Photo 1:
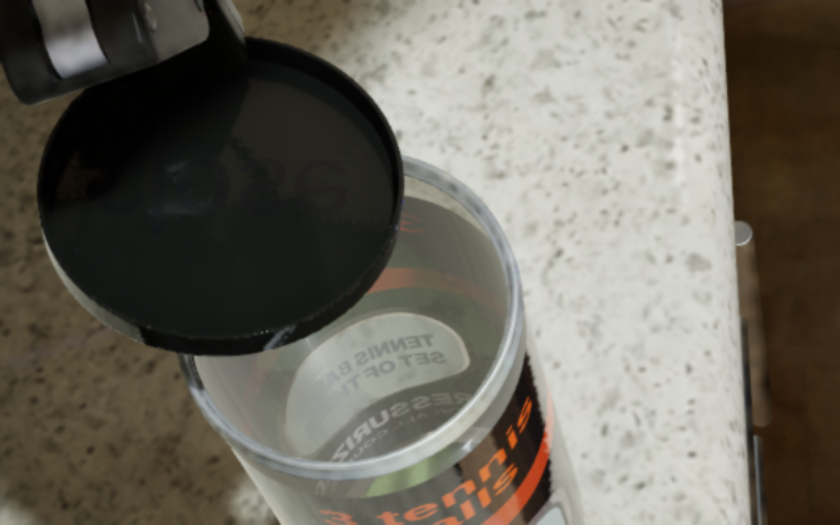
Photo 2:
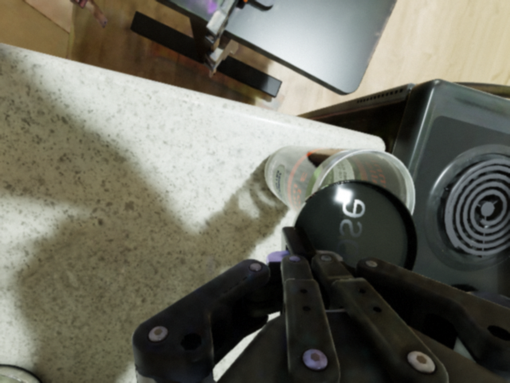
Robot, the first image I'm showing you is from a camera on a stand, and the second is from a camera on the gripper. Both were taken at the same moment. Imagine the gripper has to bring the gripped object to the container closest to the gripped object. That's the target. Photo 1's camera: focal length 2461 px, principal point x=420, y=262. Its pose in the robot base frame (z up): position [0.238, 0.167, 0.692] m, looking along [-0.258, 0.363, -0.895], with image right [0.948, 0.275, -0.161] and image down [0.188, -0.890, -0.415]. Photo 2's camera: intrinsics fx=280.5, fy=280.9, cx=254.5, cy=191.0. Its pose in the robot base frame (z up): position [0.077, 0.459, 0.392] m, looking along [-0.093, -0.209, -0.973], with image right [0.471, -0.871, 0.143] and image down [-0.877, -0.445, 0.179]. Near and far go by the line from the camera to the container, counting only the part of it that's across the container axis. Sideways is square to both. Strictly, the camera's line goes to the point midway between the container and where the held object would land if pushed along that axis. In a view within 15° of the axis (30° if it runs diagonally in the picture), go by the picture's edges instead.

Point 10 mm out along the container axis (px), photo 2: x=373, y=208
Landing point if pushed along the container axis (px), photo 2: x=336, y=231
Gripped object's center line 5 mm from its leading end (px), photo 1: x=221, y=189

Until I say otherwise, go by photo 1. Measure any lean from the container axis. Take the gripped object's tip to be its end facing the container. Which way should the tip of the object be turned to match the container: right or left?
Right
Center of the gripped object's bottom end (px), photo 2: x=350, y=242
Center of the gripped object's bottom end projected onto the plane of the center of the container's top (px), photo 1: x=244, y=243

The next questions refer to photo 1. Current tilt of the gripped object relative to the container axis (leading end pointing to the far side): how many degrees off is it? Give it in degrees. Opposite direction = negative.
-2

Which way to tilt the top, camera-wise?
Toward the camera.
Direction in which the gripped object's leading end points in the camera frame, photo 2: [-0.05, 0.02, 1.00]
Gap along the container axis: 2.09 cm
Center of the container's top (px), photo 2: x=365, y=204
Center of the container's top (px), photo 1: x=343, y=303
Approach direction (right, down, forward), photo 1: [0.16, 0.42, 0.90]
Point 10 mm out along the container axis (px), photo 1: x=334, y=284

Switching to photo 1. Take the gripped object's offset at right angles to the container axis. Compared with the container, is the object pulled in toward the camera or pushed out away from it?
Pushed out

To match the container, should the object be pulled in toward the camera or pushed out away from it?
Pulled in
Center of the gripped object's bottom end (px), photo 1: x=222, y=202

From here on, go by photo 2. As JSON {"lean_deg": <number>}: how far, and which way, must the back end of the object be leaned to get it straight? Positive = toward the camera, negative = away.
{"lean_deg": -10}

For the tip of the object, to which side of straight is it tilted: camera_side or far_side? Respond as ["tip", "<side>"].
["tip", "far_side"]
